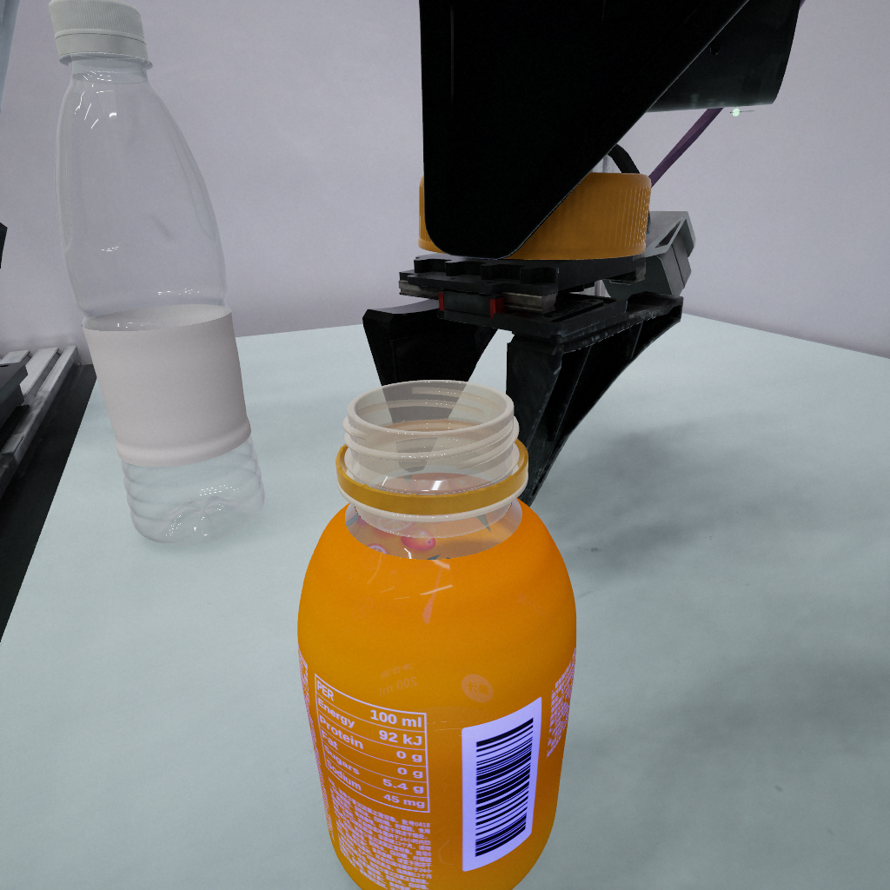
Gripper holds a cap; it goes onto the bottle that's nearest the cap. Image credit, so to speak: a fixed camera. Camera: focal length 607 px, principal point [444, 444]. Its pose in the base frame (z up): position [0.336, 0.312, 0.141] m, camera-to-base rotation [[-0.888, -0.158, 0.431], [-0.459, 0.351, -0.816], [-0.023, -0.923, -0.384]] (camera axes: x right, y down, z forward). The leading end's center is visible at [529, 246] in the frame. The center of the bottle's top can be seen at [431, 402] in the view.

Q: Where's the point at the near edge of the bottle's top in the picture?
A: [424, 433]
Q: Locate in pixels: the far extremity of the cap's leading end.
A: [521, 237]
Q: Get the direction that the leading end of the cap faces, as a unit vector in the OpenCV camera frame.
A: [-0.01, 0.92, 0.40]
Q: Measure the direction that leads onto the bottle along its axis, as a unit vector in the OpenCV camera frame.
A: [0.02, 0.92, 0.38]
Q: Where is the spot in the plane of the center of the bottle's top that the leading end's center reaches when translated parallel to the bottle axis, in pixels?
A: [524, 404]
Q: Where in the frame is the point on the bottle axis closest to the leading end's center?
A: [425, 248]
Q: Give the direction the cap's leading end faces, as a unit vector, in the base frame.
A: [0.03, 0.00, -1.00]
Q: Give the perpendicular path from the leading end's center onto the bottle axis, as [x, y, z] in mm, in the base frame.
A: [17.4, 6.6, 0.0]
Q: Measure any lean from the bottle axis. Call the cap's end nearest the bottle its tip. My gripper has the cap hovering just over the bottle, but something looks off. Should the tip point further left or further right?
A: Further right.
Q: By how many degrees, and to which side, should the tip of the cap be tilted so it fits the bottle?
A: 2° to the right
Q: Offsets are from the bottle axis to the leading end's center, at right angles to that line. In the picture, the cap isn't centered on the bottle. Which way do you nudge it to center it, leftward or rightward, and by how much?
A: Leftward, 18.6 mm
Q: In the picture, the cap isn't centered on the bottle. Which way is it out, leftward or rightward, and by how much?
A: Rightward, 18.6 mm
